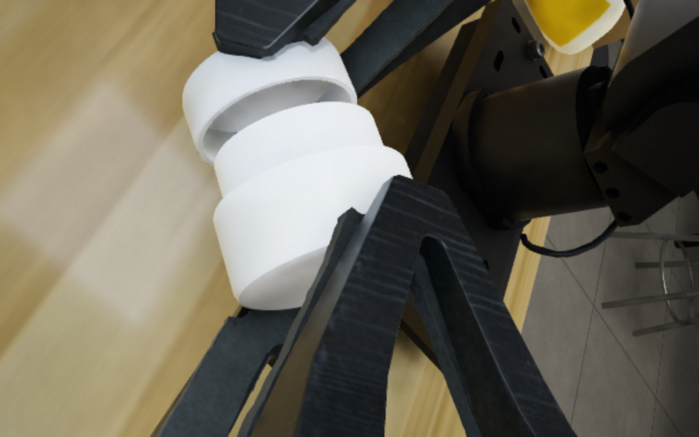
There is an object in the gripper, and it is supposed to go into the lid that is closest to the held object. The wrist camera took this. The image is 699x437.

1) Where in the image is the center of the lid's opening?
(278, 127)

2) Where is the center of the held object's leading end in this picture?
(295, 147)

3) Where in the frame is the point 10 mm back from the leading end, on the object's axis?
(312, 198)

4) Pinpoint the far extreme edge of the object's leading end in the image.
(306, 177)

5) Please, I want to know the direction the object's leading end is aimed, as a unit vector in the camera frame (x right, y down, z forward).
[-0.31, -0.90, 0.31]

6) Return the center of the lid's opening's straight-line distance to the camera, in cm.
14.3 cm

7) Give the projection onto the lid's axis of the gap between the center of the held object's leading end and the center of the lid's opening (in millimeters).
12.7 mm

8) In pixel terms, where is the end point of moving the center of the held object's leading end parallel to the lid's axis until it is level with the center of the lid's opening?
(273, 88)

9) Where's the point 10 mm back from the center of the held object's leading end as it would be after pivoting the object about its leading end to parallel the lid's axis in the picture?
(314, 197)

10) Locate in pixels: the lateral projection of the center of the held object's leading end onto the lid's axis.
(299, 182)

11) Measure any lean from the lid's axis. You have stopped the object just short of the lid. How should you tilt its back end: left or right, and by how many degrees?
Right, 2°

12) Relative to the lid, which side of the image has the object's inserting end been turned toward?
Right

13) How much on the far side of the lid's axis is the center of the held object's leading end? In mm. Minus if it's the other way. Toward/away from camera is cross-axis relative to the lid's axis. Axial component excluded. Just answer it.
-14.5

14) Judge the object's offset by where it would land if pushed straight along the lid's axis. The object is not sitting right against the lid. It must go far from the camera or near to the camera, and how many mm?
Far from the camera, by 14.5 mm.
